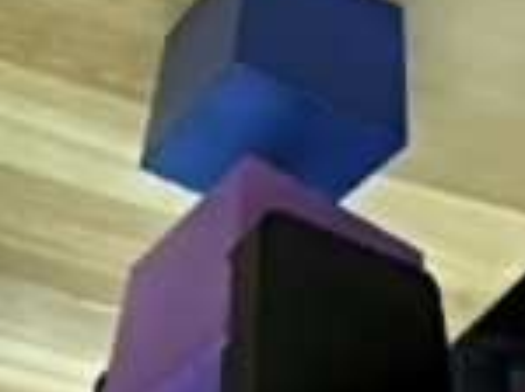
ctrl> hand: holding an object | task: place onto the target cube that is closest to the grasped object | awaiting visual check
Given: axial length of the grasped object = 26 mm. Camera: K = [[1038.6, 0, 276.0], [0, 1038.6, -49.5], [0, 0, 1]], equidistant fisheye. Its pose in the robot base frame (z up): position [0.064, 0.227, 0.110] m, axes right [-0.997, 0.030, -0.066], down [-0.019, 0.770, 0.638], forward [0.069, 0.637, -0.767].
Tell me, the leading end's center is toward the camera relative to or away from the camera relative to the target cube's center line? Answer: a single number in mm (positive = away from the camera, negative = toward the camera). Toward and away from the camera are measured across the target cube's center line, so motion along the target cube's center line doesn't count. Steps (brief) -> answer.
Leading end at (274, 260), target cube at (269, 159)
Gap along the axis ≈ 15.0 mm
Pushed straight on, it lands at (282, 163)
Its miss has a component of 3.3 px away from the camera
Scale that way ≈ 4.84 px/mm
Offset = 3.3 / 4.84 = 0.7 mm
So: 0.7

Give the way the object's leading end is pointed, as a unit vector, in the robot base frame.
[0.01, 0.15, -0.99]

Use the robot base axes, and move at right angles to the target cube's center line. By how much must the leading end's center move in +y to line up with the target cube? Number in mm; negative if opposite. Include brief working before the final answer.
Move right ≈ -1.6 mm, along [-1.00, 0.08, 0.00]
Move away from the camera ≈ -0.7 mm, along [0.08, 1.00, 0.00]
y: -1.6 × 0.08 + -0.7 × 1.0 = -0.8 mm
So: -0.8

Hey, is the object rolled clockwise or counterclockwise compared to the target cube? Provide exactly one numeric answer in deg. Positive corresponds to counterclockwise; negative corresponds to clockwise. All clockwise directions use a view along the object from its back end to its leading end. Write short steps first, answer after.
Across its leading end, its midline runs from (184, 212) to (357, 303)
Matched to the target cube, that would run from (181, 215) to (361, 300)
So it's rolled about 3° clockwise
So: -3

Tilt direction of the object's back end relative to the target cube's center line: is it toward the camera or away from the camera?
toward

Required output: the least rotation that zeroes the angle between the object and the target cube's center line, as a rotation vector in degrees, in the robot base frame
[-8, 0, 0]
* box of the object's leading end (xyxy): [128, 150, 426, 350]
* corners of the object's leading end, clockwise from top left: (128, 266), (248, 150), (426, 250), (295, 350)
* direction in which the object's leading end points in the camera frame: [0.06, -0.52, 0.85]
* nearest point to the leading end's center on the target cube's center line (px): (261, 256)
